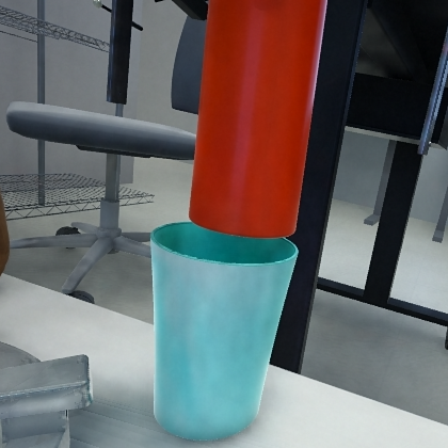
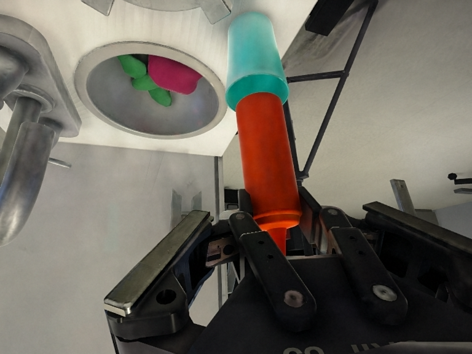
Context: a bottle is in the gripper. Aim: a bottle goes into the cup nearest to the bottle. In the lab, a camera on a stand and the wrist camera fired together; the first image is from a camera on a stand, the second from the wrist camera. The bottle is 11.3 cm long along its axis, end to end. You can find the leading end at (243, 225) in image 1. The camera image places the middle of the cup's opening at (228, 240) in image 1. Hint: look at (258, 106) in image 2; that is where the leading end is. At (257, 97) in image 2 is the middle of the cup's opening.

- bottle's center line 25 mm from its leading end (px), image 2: (262, 135)
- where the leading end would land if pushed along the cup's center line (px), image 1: (241, 241)
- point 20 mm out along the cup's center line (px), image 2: (259, 119)

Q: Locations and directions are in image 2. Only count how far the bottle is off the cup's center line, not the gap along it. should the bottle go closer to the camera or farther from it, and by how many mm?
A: closer to the camera, 4 mm

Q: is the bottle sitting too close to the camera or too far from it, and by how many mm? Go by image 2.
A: too far from the camera, 4 mm
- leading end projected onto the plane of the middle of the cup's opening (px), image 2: (257, 100)
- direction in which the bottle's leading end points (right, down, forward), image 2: [-0.09, -0.93, 0.37]
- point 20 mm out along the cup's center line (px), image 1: (235, 182)
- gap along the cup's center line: 6 mm
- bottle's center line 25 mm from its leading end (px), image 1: (252, 151)

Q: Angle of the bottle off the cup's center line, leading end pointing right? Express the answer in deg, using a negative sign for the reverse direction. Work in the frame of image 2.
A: -2

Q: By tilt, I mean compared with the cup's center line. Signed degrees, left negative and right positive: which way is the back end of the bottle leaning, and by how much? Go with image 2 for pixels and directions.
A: +2°

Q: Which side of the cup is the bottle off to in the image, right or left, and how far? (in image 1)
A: Right, 4 mm

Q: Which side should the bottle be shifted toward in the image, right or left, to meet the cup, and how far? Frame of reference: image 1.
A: Left, 4 mm
